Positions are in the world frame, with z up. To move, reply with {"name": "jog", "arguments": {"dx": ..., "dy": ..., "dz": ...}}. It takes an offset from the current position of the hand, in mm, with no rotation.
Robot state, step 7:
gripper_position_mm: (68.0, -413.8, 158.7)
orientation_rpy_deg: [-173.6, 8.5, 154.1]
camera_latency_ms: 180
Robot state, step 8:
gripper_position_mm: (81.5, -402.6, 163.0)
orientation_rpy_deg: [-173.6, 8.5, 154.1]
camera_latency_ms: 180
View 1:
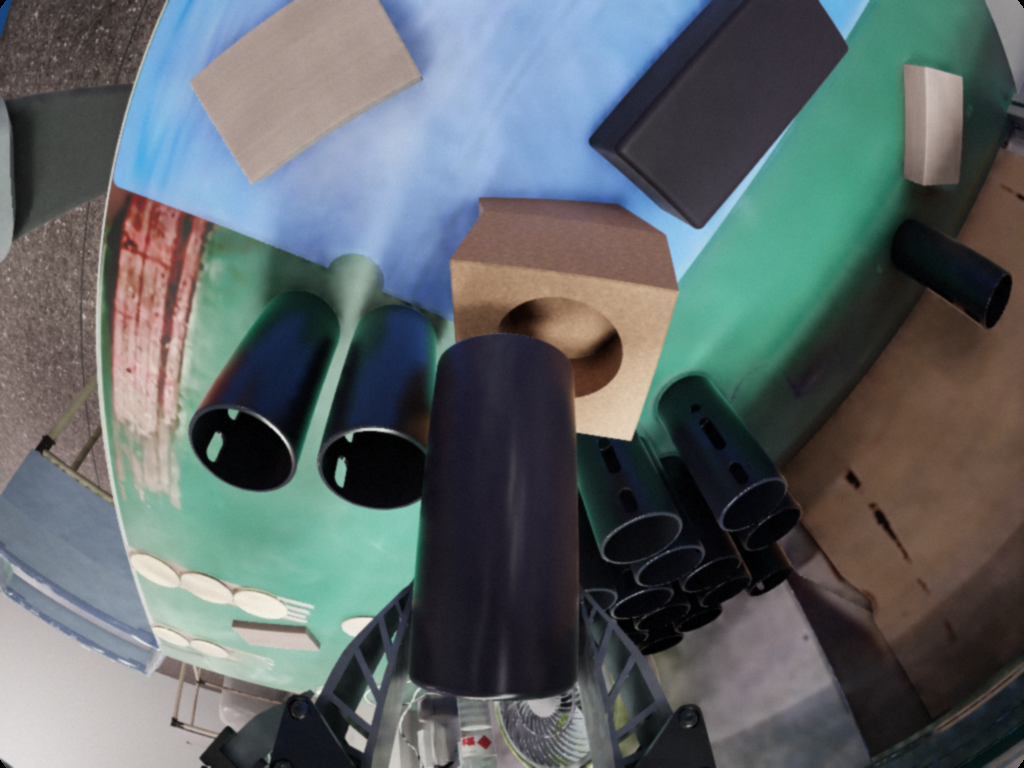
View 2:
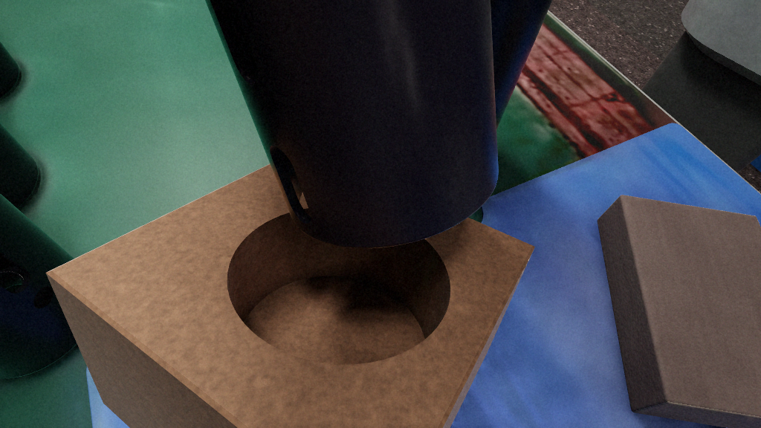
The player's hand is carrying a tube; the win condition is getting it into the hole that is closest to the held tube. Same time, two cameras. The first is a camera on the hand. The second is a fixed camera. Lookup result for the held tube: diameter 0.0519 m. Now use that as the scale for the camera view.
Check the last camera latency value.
180 ms
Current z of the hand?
163.0 mm
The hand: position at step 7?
(68.0, -413.8, 158.7)
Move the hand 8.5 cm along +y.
{"name": "jog", "arguments": {"dx": 0.0, "dy": 85.0, "dz": 0.0}}
